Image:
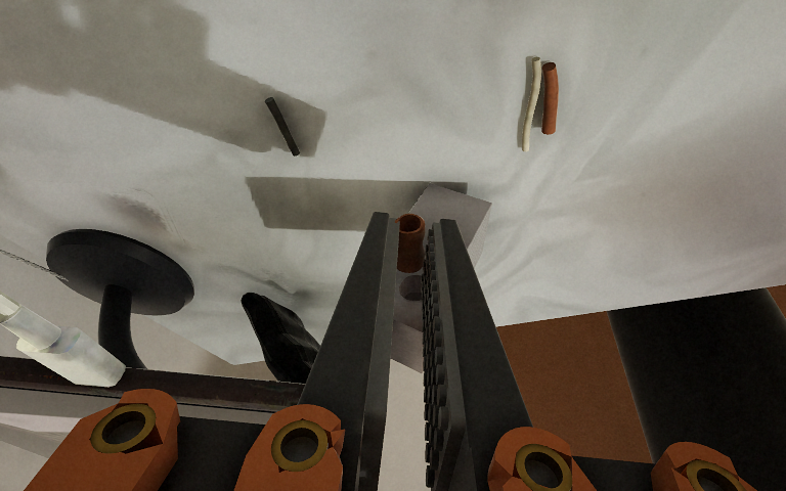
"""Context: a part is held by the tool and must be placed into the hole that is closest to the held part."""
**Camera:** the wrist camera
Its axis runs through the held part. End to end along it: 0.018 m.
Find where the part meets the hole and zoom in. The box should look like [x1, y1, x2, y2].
[340, 170, 500, 330]
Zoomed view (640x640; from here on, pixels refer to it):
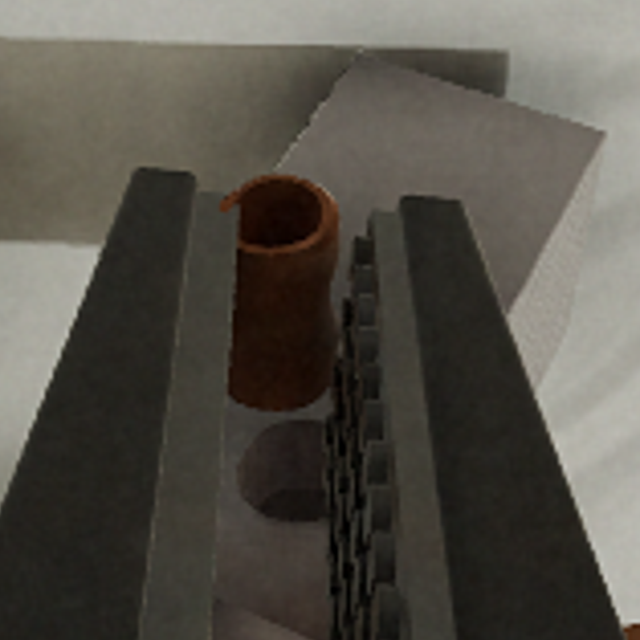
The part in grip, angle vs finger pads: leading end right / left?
Right
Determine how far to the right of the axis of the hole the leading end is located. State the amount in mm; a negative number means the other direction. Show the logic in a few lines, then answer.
Leading end at [280, 375], hole at [302, 470]
Gap along the axis ≈ 15.5 mm
Pushed straight in, it lands at [283, 488]
Its miss has a component of 20.0 px left
Scale that way ≈ 12.16 px/mm
Offset = 20.0 / 12.16 = 1.6 mm
=> -1.6
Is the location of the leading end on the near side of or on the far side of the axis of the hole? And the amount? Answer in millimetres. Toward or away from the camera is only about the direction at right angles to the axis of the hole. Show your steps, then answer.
Leading end at [280, 375], hole at [302, 470]
Gap along the axis ≈ 15.5 mm
Pushed straight in, it lands at [283, 488]
Its miss has a component of 18.6 px to the near side
Scale that way ≈ 10.24 px/mm
Offset = 18.6 / 10.24 = 1.8 mm
=> 1.8 mm to the near side
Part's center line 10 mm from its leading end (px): [278, 287]
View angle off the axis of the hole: 33°
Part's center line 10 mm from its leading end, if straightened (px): [278, 289]
